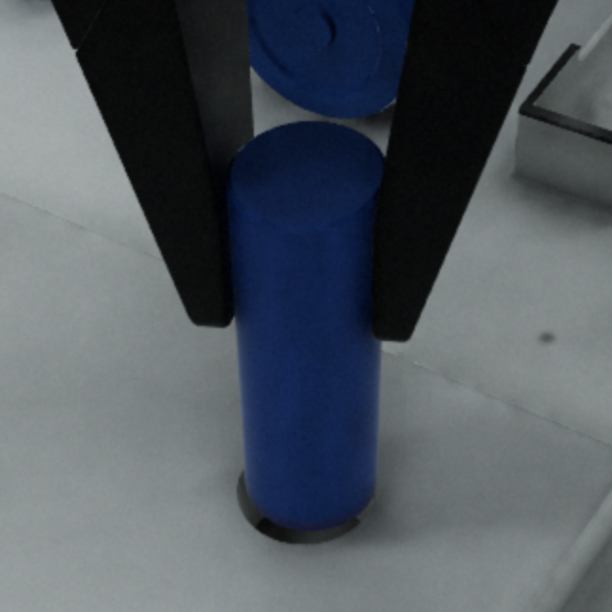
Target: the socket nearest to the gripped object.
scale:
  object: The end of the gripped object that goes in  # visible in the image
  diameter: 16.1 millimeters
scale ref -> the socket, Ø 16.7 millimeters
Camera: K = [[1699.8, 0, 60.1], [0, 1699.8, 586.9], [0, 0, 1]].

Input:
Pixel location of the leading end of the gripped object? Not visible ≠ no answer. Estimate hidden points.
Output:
(310, 481)

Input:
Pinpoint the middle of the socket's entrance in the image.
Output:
(305, 488)

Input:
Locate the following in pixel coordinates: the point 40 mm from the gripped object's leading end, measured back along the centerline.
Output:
(303, 244)

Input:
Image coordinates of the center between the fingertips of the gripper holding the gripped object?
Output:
(321, 314)

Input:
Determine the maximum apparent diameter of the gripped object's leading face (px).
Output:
131 px

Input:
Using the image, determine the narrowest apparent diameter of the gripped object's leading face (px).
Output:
102 px

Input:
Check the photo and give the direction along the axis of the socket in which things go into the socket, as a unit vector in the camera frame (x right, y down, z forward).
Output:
[0.15, 0.56, 0.81]

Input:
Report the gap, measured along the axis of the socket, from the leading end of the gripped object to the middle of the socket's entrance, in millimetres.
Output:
2.4 mm

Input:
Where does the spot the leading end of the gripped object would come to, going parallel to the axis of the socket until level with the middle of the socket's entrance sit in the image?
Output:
(311, 493)

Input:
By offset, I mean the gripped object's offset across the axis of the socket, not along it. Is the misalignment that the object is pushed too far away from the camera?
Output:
No

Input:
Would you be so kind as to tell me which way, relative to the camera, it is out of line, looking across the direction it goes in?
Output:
Toward the camera
